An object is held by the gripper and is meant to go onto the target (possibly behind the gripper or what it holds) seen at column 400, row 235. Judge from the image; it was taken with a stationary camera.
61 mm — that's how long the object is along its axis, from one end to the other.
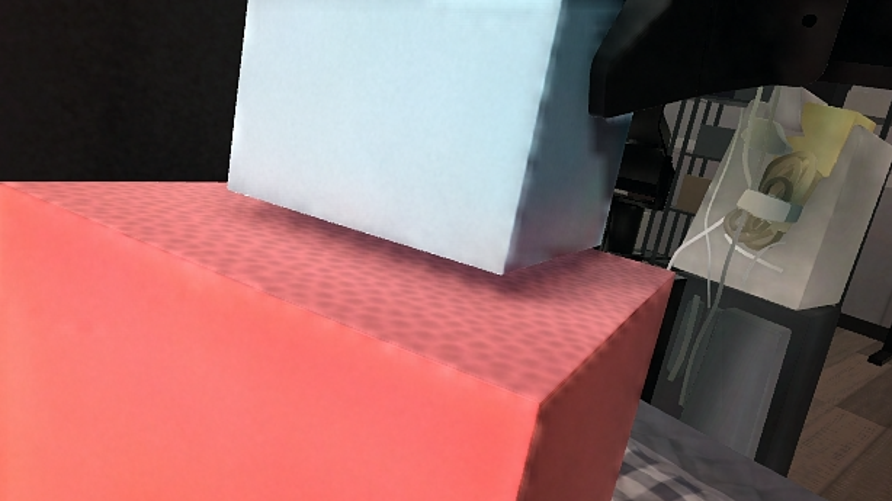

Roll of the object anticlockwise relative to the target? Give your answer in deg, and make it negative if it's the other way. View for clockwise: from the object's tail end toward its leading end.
-0.3
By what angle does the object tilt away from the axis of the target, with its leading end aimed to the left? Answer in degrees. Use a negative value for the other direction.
0.2
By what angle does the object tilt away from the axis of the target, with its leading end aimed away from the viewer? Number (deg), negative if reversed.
-0.9
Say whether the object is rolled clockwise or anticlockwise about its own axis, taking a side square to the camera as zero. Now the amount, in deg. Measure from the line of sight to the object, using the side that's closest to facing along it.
28.8° clockwise
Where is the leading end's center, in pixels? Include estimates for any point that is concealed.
(434, 221)
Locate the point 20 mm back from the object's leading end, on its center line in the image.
(451, 128)
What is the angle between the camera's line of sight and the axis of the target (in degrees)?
78.0
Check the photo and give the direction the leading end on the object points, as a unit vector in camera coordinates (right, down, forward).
[-0.20, 0.96, 0.21]
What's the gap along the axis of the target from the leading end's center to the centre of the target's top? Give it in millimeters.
3 mm
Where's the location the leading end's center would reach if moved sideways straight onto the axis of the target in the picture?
(402, 219)
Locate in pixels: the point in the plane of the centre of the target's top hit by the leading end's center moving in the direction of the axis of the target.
(431, 236)
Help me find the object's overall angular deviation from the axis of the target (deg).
1.0
